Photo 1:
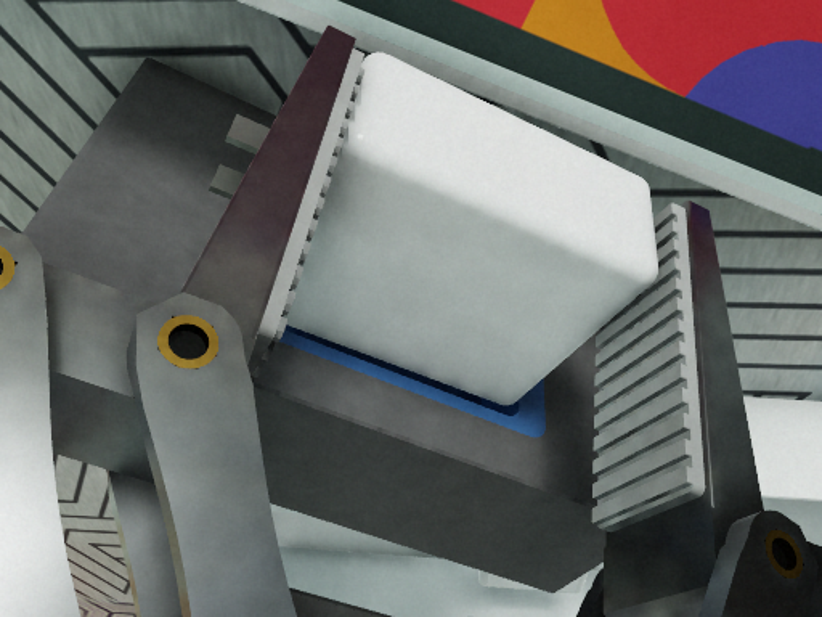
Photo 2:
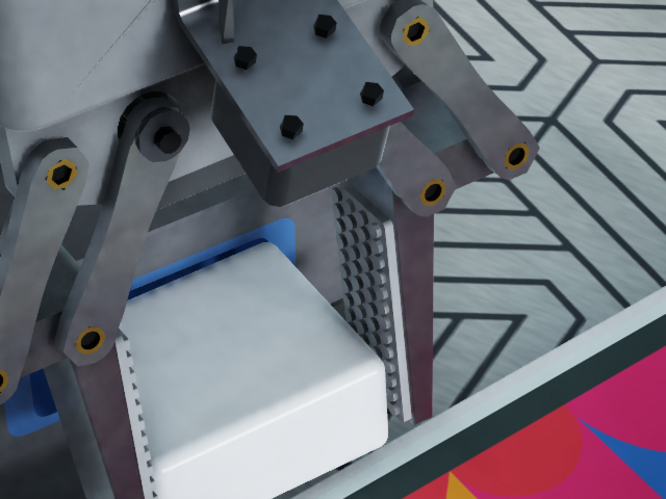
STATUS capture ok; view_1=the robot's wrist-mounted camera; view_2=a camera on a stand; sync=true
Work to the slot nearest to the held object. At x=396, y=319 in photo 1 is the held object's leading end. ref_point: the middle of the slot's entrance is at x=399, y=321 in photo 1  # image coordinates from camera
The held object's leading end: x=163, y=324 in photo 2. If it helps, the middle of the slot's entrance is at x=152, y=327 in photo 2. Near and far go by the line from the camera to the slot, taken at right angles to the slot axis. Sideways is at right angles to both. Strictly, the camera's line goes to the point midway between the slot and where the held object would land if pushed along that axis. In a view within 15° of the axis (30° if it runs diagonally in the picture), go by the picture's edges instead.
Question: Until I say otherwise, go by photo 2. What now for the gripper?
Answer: Swing the held object's tail end 2.8° to the left and 4.9° further from the camera, pivoting on its leading end. Shift the held object 0.0024 m to the left and 0.0016 m further from the camera. Then push it straight in.
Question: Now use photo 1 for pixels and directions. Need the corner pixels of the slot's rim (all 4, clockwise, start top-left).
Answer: x=283, y=224, x=517, y=323, x=519, y=420, x=252, y=317
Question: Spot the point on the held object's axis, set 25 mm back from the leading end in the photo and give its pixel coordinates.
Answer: x=448, y=250
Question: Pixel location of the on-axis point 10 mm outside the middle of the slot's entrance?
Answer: x=420, y=292
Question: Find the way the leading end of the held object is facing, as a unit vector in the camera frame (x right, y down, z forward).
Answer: [-0.42, 0.54, 0.73]
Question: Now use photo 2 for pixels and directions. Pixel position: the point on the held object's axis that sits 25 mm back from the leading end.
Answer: x=217, y=388
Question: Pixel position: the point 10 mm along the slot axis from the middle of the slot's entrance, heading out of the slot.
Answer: x=173, y=355
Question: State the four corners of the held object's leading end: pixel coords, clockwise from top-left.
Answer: x=42, y=332, x=268, y=235, x=276, y=316, x=56, y=413
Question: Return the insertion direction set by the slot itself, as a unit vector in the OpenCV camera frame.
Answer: [-0.51, -0.62, 0.60]
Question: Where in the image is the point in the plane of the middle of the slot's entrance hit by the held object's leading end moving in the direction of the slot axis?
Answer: x=158, y=317
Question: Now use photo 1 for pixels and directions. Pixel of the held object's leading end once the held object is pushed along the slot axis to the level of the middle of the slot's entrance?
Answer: x=391, y=326
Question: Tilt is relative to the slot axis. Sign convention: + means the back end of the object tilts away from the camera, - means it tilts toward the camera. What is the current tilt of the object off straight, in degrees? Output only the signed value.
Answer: -5.6
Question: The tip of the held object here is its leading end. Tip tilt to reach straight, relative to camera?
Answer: 5.6° toward the camera.
